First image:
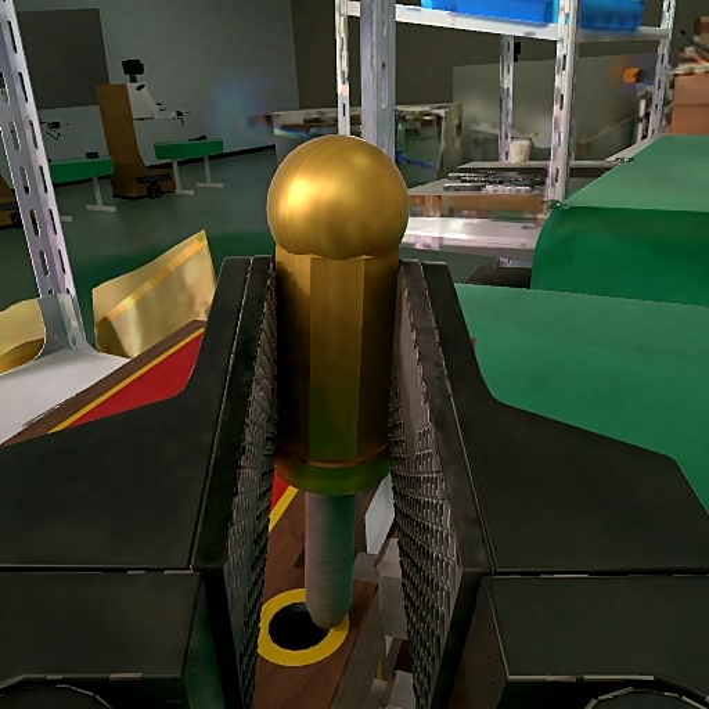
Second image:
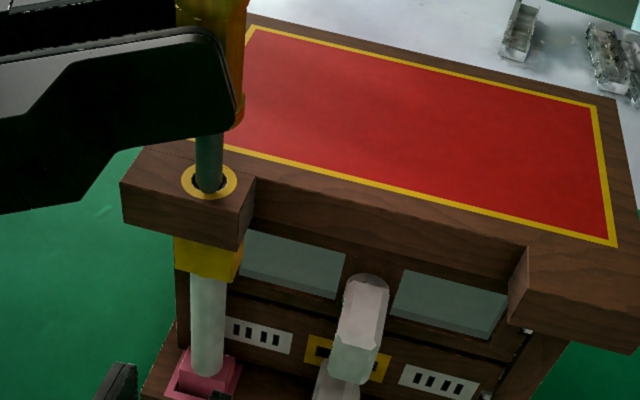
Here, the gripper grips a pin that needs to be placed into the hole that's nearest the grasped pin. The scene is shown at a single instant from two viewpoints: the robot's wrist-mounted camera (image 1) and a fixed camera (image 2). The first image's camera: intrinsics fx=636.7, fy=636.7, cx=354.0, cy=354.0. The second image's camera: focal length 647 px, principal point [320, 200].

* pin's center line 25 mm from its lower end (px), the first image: [332, 453]
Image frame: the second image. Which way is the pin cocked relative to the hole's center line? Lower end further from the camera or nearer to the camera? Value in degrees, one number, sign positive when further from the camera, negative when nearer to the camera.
5
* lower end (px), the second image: [208, 188]
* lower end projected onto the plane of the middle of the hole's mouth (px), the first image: [328, 623]
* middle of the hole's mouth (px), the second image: [209, 180]
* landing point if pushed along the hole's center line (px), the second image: [208, 191]
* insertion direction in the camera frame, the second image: [-0.13, 0.71, 0.69]
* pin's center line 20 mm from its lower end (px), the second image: [209, 125]
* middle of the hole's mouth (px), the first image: [299, 624]
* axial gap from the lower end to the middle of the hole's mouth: 1.0 mm
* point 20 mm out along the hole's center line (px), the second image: [210, 112]
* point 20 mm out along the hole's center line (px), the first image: [284, 498]
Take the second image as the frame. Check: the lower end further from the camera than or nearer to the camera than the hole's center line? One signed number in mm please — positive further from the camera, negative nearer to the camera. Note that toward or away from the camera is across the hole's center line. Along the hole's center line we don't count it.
-3.8
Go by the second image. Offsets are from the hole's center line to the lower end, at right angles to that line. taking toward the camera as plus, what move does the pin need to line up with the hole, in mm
-3.8 mm
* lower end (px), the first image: [327, 617]
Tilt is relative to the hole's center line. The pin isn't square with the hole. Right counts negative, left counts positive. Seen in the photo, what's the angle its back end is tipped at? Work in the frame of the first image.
-5°
